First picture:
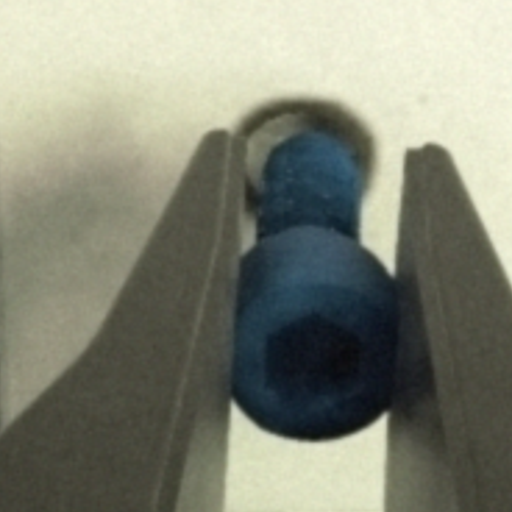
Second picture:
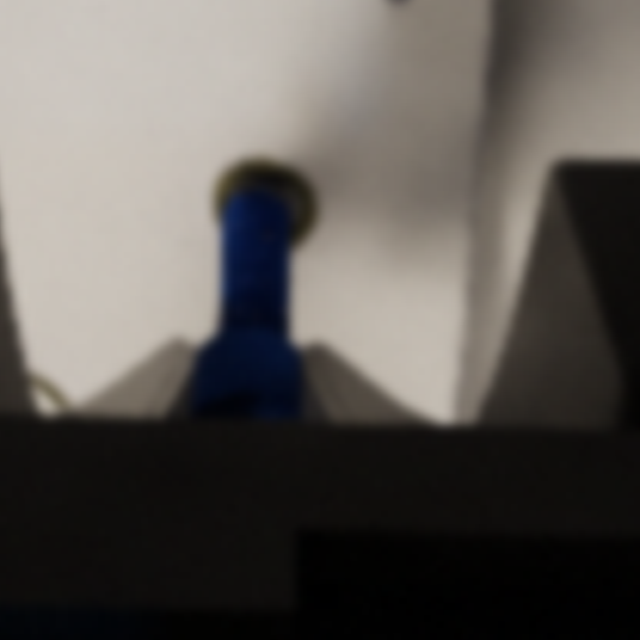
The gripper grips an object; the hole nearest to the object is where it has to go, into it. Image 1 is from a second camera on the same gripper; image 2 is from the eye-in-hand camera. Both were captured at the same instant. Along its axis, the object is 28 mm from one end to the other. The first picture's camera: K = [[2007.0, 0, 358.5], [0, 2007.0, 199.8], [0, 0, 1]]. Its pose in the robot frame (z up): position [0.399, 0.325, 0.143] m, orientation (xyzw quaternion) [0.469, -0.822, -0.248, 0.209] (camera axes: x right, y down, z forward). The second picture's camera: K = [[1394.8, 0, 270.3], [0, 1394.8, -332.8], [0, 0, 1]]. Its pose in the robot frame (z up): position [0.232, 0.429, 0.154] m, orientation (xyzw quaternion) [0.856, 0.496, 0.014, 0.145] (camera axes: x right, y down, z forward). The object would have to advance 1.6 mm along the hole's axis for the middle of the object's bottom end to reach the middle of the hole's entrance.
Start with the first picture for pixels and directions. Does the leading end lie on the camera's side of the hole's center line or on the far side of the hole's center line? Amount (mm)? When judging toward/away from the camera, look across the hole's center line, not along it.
0 mm
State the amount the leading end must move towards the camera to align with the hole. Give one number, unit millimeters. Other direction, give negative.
0
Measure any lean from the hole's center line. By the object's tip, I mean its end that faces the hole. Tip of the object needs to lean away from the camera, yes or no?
No
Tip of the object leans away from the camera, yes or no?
Yes
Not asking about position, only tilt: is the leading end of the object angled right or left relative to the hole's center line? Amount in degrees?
Right, 3.8°
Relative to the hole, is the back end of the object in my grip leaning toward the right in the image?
No
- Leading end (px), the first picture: (311, 178)
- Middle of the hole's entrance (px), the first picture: (300, 163)
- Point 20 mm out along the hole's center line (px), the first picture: (325, 329)
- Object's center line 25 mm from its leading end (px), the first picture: (312, 344)
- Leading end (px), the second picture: (256, 212)
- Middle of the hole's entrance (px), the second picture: (264, 206)
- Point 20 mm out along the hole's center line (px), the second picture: (240, 330)
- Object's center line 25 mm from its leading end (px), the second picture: (248, 409)
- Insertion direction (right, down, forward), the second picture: [0.12, -0.26, 0.96]
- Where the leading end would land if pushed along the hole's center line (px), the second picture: (258, 203)
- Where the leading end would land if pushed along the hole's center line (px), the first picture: (309, 166)
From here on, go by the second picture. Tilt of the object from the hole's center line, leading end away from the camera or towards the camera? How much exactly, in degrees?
Towards, 9.0°
